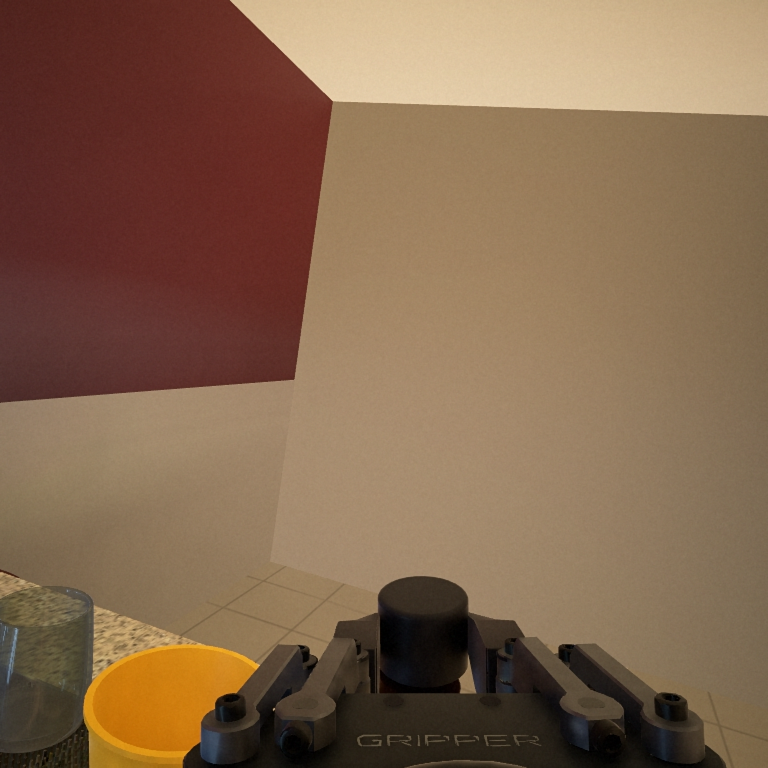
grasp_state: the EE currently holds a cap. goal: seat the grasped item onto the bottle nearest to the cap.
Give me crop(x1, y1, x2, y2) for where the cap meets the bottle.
crop(340, 550, 530, 740)
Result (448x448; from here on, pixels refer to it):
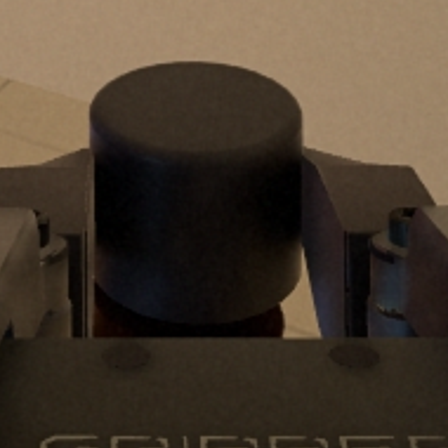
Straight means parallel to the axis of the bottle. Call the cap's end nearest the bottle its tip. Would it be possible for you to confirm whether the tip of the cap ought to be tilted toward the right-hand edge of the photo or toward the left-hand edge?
It ought to be tilted toward the left-hand edge.
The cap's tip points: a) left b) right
b
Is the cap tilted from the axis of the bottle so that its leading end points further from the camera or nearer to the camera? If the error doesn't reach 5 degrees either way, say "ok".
ok
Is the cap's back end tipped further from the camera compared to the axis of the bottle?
no
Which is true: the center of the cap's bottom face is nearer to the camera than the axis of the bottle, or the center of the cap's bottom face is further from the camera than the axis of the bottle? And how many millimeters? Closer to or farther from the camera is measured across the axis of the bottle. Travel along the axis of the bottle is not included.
further, 4.7 mm
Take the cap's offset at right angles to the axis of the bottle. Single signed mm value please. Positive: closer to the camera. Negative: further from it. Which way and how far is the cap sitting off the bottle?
-4.7
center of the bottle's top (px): (189, 297)
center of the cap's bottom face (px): (195, 259)
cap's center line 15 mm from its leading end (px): (195, 162)
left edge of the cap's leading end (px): (91, 251)
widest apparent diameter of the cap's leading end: 211 px
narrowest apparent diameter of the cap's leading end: 120 px
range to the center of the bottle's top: 23.1 cm
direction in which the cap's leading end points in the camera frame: [0.01, 0.99, 0.13]
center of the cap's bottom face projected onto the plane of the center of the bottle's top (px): (192, 280)
